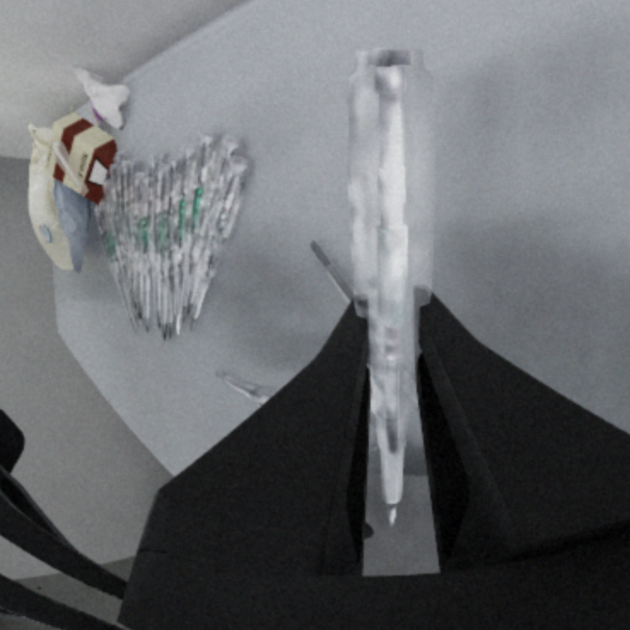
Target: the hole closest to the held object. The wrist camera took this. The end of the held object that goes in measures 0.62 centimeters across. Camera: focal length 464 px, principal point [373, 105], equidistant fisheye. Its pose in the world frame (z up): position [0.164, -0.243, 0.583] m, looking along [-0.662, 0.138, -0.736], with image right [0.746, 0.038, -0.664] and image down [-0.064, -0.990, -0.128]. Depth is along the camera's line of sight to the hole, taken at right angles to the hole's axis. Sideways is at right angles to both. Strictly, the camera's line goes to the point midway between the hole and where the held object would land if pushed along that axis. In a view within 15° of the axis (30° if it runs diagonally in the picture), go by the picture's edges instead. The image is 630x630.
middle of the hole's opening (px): [363, 530]
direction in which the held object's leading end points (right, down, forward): [0.02, 0.99, 0.14]
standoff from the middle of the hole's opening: 9.7 mm
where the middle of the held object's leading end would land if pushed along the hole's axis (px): [381, 534]

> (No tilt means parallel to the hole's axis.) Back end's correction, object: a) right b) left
a

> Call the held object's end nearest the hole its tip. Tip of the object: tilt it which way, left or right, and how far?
17° to the left

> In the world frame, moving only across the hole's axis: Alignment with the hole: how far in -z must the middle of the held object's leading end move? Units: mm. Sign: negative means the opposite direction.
-4.1

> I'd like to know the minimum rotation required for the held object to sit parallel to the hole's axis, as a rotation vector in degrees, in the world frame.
[-13, 5, -14]

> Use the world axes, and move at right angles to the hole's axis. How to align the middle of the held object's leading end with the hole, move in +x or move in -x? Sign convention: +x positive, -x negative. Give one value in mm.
-4.7

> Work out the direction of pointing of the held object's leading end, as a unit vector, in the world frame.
[-0.14, -0.96, -0.24]

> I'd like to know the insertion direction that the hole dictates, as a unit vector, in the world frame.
[-0.38, -0.92, 0.00]

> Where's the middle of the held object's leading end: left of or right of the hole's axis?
right

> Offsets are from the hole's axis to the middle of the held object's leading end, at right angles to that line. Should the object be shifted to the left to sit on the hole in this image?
Yes

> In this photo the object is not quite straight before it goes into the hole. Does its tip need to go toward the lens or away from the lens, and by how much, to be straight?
Toward the lens, 10°
